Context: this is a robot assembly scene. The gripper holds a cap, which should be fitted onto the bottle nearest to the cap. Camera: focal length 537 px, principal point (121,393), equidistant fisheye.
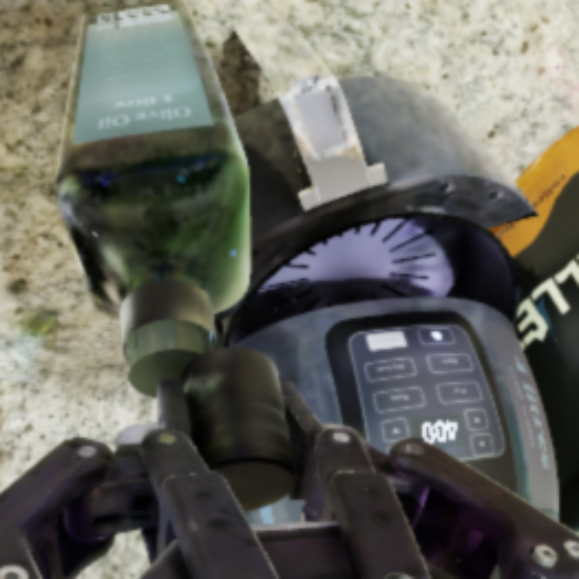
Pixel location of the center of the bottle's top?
(171,375)
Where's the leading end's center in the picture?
(228,380)
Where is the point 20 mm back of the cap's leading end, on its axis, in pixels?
(235,435)
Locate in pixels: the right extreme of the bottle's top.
(215,371)
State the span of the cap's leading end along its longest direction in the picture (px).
99
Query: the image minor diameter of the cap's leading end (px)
62
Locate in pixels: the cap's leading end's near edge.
(226,347)
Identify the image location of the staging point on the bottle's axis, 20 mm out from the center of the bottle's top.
(175,431)
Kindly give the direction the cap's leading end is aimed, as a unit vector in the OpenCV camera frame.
[0.02, -0.79, 0.61]
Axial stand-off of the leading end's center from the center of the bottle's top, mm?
4 mm
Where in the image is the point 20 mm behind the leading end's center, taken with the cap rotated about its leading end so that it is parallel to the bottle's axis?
(235,438)
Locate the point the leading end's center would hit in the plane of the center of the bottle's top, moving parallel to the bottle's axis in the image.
(226,368)
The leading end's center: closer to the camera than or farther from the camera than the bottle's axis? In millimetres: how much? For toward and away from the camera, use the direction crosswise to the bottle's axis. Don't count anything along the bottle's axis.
1 mm closer
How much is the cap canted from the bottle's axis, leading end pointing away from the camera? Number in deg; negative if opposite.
5
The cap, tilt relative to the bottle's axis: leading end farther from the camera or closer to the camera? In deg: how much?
5 degrees farther
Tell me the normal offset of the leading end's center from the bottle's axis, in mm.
17
